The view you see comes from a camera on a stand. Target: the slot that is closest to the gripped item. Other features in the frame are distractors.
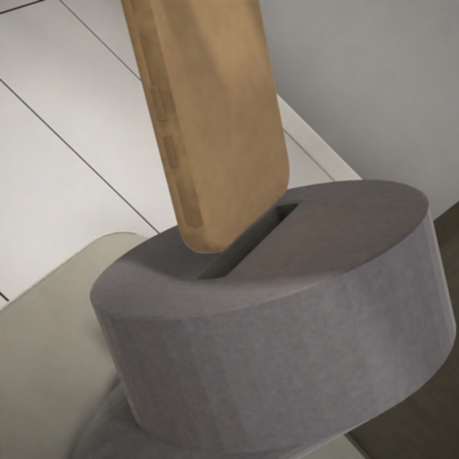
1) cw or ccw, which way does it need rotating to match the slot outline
ccw
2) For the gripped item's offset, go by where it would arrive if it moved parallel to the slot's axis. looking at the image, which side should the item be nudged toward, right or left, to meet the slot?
right
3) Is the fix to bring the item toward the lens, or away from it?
Away from the lens, 6.1 mm.
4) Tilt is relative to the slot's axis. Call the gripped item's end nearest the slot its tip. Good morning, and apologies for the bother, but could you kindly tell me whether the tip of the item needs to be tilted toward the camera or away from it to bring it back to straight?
Toward
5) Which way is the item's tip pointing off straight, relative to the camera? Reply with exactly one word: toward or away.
away
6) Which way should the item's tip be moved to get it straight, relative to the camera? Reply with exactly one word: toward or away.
toward
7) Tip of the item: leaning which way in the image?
Left
